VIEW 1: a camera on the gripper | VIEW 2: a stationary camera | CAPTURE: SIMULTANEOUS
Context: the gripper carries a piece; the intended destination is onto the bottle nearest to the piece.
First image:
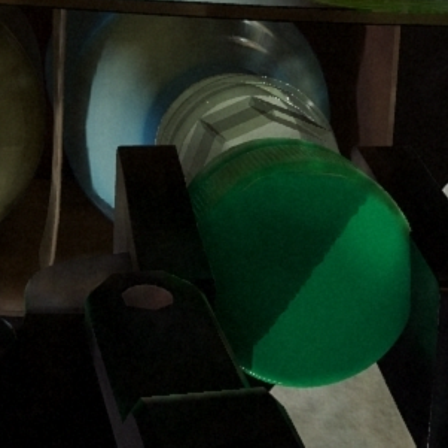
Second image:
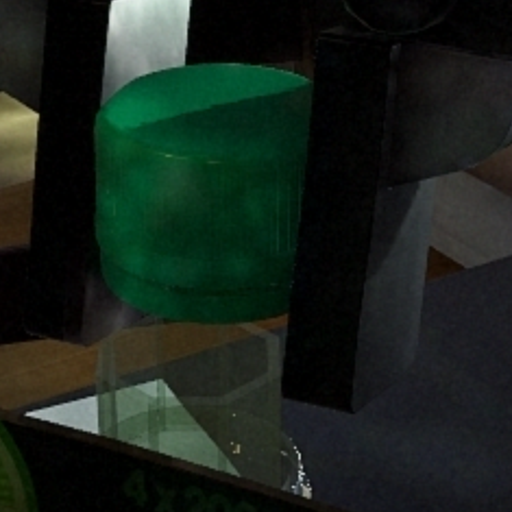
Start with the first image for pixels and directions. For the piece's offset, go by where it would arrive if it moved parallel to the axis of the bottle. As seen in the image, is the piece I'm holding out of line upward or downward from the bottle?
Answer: downward
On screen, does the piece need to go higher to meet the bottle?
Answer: Yes
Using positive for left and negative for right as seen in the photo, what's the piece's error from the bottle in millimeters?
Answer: +1.9 mm
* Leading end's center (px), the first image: [273, 239]
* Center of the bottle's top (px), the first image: [274, 190]
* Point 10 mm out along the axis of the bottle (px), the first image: [291, 206]
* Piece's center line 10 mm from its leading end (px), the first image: [290, 258]
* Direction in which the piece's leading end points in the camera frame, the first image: [-0.02, -0.05, 1.00]
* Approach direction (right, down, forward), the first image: [-0.03, -0.06, 1.00]
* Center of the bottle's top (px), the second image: [188, 356]
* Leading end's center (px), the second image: [219, 265]
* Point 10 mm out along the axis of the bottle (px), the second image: [186, 272]
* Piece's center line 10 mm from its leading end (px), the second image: [218, 180]
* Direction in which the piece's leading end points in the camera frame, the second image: [0.04, 0.91, 0.42]
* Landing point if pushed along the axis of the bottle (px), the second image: [220, 341]
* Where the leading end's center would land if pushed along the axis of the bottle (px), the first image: [259, 223]
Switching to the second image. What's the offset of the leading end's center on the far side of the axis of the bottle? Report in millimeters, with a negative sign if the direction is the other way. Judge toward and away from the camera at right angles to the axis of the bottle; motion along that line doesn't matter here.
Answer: 3.0
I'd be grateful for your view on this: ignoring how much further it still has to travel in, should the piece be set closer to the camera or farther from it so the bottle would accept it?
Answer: closer
